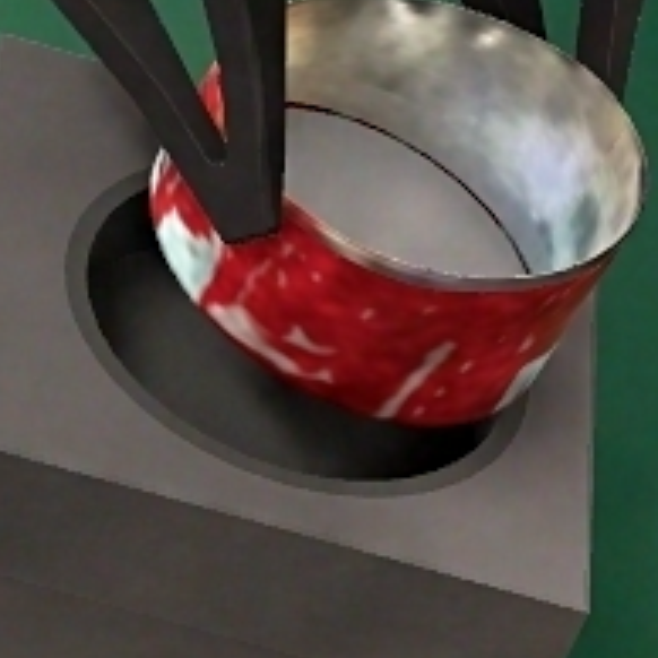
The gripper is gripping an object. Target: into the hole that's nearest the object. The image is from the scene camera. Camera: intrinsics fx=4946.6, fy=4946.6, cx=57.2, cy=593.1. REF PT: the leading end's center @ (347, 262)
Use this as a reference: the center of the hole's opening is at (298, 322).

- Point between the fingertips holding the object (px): (421, 216)
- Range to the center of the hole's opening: 95.5 cm
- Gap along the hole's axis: 7 mm
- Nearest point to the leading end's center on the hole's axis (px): (309, 298)
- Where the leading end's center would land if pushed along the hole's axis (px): (337, 287)
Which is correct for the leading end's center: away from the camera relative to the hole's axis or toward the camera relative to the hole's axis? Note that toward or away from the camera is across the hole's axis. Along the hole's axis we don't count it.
Away
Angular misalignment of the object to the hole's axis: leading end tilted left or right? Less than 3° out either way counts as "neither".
Left
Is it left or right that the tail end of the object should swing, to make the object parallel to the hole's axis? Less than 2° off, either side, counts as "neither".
Left
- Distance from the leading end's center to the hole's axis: 15 mm
